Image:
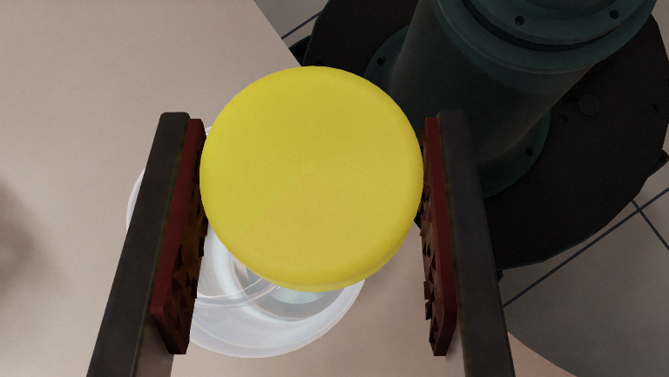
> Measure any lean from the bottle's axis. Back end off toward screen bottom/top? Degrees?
Toward screen top, 5°

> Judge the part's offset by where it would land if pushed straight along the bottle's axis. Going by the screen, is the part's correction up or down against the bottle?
The correction is down on the screen.

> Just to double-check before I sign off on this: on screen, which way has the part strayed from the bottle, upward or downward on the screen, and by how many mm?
Upward, 5.1 mm

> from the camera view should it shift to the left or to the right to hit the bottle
to the left

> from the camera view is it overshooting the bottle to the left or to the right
to the right

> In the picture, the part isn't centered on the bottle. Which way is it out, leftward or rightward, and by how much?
Rightward, 21.6 mm
